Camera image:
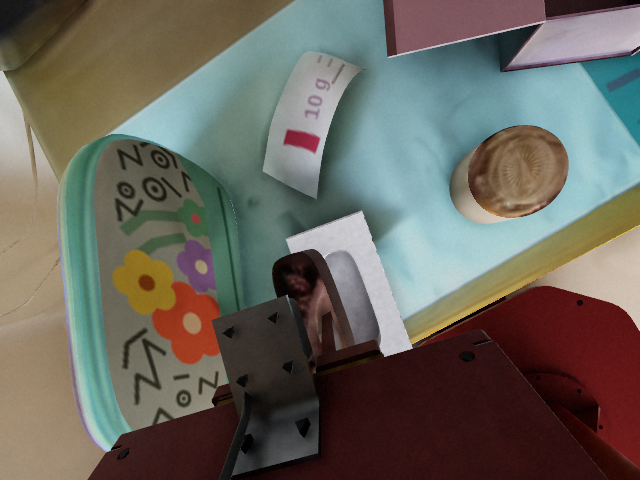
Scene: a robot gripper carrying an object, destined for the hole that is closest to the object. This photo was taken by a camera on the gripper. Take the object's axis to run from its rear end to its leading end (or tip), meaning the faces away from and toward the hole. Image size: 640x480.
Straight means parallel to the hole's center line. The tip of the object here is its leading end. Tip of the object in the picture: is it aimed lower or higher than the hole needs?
higher
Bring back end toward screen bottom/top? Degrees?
Toward screen top, 2°
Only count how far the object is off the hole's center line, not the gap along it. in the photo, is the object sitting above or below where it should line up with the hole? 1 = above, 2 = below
1
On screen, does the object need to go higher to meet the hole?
No
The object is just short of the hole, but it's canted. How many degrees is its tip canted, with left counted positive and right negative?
-2°
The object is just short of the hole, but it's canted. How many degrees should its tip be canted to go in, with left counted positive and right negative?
+2°
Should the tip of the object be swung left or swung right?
It should be swung left.
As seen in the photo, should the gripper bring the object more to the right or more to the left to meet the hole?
It should bring it more to the right.
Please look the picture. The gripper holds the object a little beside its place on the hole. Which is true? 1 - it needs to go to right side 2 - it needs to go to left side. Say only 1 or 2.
1
